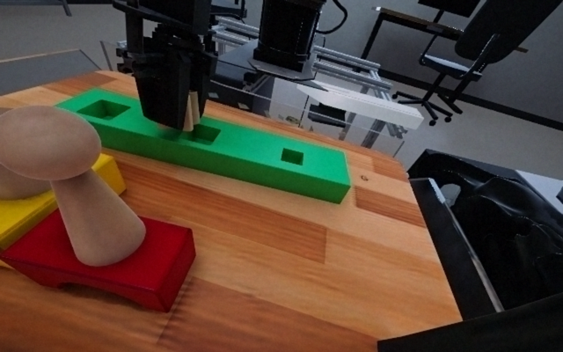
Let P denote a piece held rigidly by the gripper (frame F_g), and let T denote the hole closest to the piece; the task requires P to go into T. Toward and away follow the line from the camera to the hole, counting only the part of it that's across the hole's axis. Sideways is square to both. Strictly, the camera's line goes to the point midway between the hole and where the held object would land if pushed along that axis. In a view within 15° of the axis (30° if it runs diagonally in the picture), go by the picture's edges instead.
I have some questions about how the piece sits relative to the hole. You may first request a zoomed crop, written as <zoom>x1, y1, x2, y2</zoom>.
<zoom>120, 80, 250, 210</zoom>
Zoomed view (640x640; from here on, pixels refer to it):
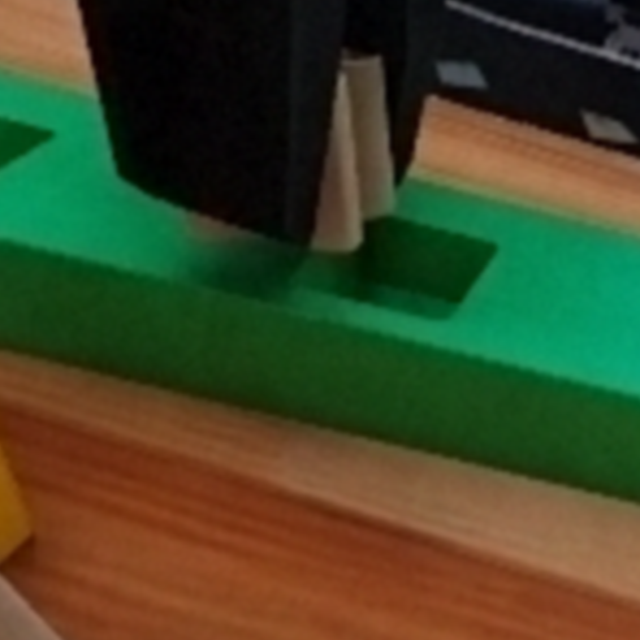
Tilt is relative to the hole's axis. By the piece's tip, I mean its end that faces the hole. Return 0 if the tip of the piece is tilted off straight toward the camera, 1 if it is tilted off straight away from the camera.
0
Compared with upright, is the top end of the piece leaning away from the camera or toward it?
away
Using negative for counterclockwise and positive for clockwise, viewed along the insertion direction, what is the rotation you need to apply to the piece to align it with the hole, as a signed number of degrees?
+8°
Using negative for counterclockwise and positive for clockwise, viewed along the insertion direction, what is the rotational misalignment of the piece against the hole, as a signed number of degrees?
-8°
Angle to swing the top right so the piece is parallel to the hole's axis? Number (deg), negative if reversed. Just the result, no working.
0
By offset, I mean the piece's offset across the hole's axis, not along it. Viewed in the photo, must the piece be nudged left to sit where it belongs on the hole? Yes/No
No
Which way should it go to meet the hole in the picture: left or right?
Right
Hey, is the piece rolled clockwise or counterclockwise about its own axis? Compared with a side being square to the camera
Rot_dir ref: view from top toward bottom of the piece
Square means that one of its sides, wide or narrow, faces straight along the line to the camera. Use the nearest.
Clockwise
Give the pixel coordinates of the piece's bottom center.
(298, 221)
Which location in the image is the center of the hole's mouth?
(399, 262)
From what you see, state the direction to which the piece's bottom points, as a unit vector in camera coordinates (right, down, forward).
[-0.13, 0.84, 0.52]
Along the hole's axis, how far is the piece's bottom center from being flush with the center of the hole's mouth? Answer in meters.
0.0049 m
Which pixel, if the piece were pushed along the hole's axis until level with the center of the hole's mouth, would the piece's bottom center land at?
(301, 247)
